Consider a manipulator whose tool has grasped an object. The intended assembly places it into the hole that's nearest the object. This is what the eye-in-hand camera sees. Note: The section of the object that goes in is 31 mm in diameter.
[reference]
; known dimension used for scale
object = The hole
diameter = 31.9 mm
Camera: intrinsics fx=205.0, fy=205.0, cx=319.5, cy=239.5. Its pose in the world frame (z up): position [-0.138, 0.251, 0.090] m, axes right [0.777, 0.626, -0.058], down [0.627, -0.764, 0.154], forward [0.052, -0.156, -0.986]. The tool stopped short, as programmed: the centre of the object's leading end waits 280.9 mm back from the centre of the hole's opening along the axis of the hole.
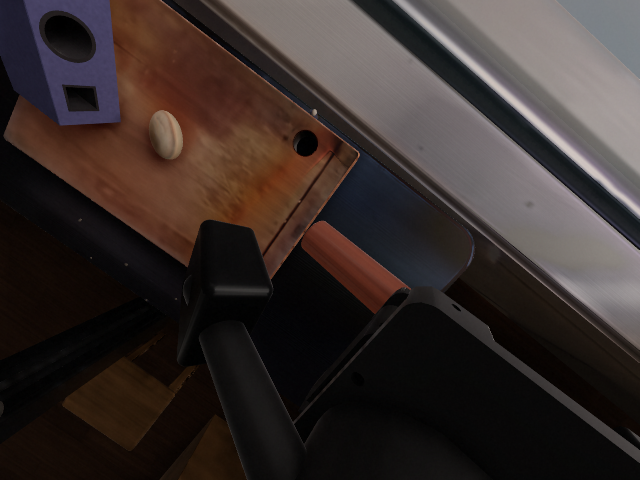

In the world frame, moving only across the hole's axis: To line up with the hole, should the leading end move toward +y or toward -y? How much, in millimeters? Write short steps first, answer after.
Move toward the bottom of the picture ≈ 0.4 mm, along [0.00, -0.99, 0.16]
Move further from the camera ≈ 18.6 mm, along [0.00, -0.16, -0.99]
y: 0.4 × -0.99 + 18.6 × -0.16 = -3.4 mm
So: -y, 3.4 mm
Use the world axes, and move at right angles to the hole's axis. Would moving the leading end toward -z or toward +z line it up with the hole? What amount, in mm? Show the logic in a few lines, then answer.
Move toward the bottom of the picture ≈ 0.4 mm, along [0.00, -0.99, 0.16]
Move further from the camera ≈ 18.6 mm, along [0.00, -0.16, -0.99]
z: 0.4 × 0.16 + 18.6 × -0.99 = -18.4 mm
So: -z, 18.4 mm
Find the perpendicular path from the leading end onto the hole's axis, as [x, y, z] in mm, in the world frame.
[0.0, -3.3, -18.3]
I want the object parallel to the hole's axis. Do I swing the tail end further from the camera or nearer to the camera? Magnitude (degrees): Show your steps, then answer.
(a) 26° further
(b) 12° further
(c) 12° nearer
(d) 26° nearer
If it were straight, the object would be seen about 91° from end-on
It's seen about 65° from end-on
Its tail end leans 91 - 65 = 26° nearer to the camera, so its leading end points further from the camera
So: a
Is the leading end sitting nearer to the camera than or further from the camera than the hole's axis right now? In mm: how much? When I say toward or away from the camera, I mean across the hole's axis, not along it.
nearer, 18.6 mm
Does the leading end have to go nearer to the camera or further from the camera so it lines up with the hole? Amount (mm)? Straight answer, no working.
further, 18.6 mm
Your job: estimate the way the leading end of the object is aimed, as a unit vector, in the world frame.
[-0.90, -0.04, -0.43]
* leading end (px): (313,234)
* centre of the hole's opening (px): (70,38)
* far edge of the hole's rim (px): (89,54)
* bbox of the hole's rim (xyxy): [44, 15, 92, 59]
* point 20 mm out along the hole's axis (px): (88,53)
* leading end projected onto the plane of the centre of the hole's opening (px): (43,16)
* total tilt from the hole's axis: 25°
